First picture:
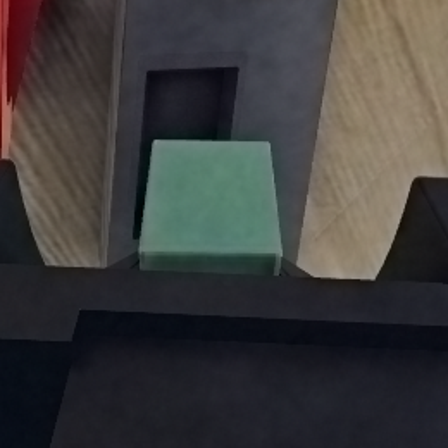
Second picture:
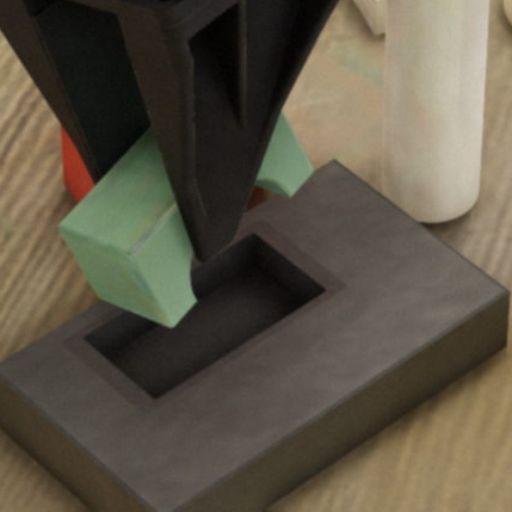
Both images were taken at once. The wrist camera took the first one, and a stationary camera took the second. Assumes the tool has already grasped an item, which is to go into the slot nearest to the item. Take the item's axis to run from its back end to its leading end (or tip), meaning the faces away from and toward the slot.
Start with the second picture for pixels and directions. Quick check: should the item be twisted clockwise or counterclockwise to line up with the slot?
clockwise
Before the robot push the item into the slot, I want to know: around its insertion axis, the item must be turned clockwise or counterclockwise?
Clockwise
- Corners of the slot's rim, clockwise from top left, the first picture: (146,70), (239,66), (219,227), (132,239)
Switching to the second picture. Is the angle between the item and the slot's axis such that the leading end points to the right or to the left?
Right
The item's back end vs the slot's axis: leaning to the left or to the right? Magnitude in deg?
21° left
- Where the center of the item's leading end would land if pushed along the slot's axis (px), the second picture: (209,310)
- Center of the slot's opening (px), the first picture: (185,153)
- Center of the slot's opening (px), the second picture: (205,313)
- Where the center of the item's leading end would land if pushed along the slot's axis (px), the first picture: (185,149)
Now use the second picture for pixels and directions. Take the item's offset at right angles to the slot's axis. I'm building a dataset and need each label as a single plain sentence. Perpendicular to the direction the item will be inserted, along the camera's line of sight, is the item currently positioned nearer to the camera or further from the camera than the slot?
It is positioned further from the camera.
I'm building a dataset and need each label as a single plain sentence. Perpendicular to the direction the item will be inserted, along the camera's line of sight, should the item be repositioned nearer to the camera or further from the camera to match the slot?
It should be repositioned nearer to the camera.
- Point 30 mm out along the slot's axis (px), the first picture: (210,222)
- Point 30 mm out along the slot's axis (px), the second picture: (203,235)
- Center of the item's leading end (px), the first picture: (209,214)
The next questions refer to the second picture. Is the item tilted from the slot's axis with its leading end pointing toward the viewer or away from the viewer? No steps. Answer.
Toward
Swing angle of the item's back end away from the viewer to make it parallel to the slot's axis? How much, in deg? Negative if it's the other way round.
-2
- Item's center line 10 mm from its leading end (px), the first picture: (208,251)
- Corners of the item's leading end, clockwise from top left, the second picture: (240,144), (316,171), (172,330), (97,299)
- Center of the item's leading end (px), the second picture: (207,235)
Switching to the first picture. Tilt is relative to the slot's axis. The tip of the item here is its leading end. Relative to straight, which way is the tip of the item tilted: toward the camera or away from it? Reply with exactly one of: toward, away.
toward
